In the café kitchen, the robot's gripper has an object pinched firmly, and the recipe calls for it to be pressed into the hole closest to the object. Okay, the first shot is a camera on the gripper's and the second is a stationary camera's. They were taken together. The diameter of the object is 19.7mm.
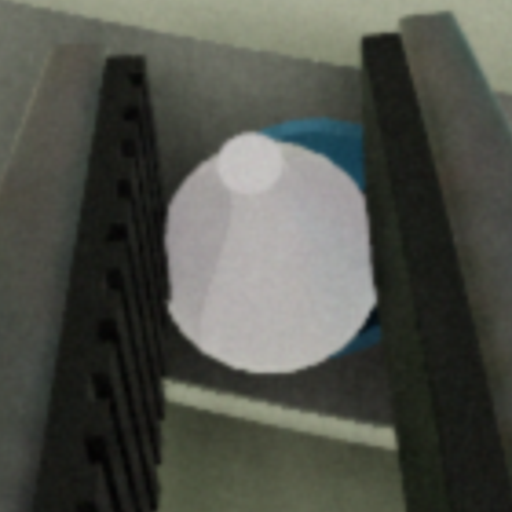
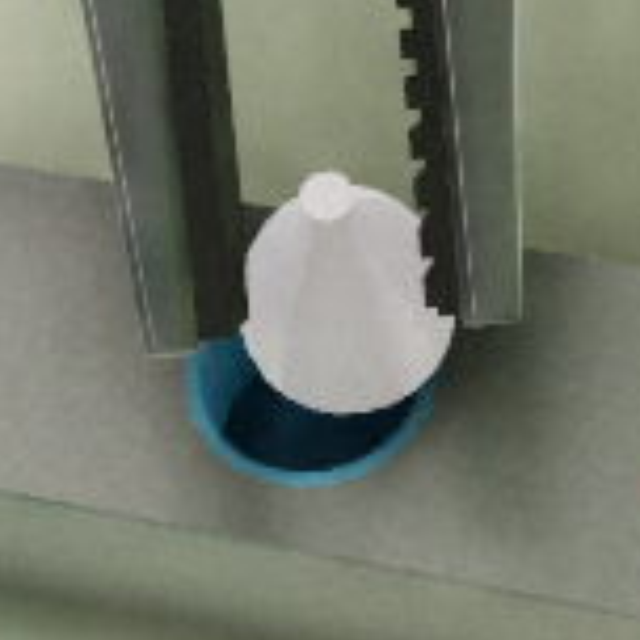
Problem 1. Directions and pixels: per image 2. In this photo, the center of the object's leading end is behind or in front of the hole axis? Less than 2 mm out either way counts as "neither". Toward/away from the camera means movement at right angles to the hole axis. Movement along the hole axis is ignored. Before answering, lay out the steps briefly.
Image 2: leading end at [348, 317], hole at [309, 370]
Image 1: leading end at [272, 270], hole at [314, 235]
Let g be the gap along the axis, d the offset away from image 2's camera, and s the offset to the right in image 2
s ≈ 4.6 mm
In image 2 it looks 4.0 mm out along the axis: 0.46 g + 0.89 d - 0.02 s = 4.0
In image 1 it looks -3.2 mm out along the axis: 0.25 g - 0.94 d - 0.21 s = -3.2
Solving: g = 2.8 mm, d = 3.1 mm
=> Behind
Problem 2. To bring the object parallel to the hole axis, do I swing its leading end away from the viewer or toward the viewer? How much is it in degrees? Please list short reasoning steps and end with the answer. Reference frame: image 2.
If it were straight, the object would be seen about 28° from end-on
It's seen about 24° from end-on
Its rear end leans 28 - 24 = 4° toward the viewer, so its leading end points away from the viewer
=> 4° toward
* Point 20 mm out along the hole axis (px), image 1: [314, 170]
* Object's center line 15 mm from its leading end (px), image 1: [261, 215]
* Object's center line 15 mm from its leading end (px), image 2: [336, 250]
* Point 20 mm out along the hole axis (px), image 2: [285, 269]
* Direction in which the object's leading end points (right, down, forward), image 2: [0.19, 0.33, 0.92]
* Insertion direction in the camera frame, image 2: [0.21, 0.40, 0.89]
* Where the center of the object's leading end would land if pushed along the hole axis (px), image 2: [351, 330]
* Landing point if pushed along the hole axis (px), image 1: [273, 277]
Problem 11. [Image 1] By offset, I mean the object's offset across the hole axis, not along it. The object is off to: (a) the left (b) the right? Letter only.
a
